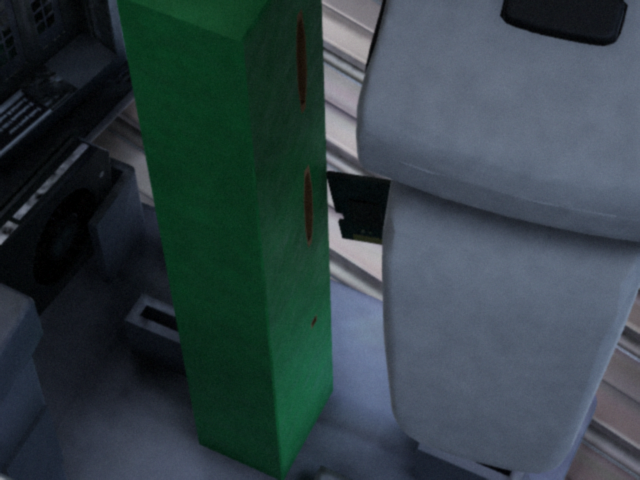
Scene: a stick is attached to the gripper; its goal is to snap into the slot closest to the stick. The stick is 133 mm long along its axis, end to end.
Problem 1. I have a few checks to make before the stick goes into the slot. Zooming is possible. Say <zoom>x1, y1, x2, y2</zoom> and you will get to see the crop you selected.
<zoom>270, 150, 420, 300</zoom>
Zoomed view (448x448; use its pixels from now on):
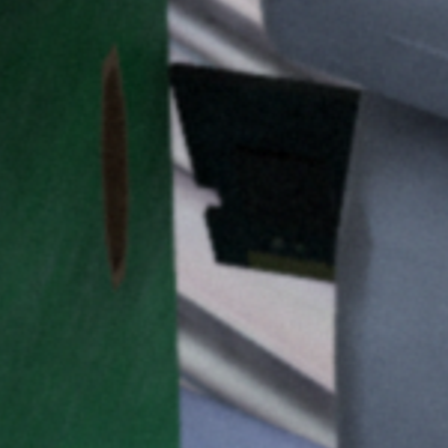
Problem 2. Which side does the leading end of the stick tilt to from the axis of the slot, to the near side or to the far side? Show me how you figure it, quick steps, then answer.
If it were straight, the stick would be seen about 75° from end-on
It's seen about 72° from end-on
Its rear end leans 75 - 72 = 3° to the near side, so its leading end points to the far side
Answer: far side
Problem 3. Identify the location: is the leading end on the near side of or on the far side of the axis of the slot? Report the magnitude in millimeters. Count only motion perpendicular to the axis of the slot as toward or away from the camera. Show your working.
Leading end at [193, 165], slot at [115, 171]
Gap along the axis ≈ 3.0 mm
Pushed straight in, it lands at [166, 154]
Its miss has a component of 40.8 px to the far side
Scale that way ≈ 2.82 px/mm
Offset = 40.8 / 2.82 = 14.5 mm
Answer: 14.5 mm to the far side
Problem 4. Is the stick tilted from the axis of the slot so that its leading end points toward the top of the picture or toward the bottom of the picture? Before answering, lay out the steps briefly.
Leading end at [193, 165]
10 mm back along its center line: [290, 181]
If it were straight, that would be at [286, 201]
The difference has a component of 20.5 px toward the top of the picture
At about 10.36 px/mm, that's 20.5 / 10.36 = 2.0 mm
Its rear end leans asin(2.0 / 10) = 12° that way, so its leading end points toward the bottom of the picture
Answer: down
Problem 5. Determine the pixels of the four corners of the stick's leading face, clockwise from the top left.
[171, 63], [219, 249], [214, 261], [166, 75]
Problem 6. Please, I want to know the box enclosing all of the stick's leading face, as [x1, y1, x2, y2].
[166, 63, 219, 261]
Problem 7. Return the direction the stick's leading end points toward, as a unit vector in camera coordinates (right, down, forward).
[-0.93, -0.16, 0.32]
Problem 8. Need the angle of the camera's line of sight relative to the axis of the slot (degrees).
74
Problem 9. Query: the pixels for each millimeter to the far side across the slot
2.9
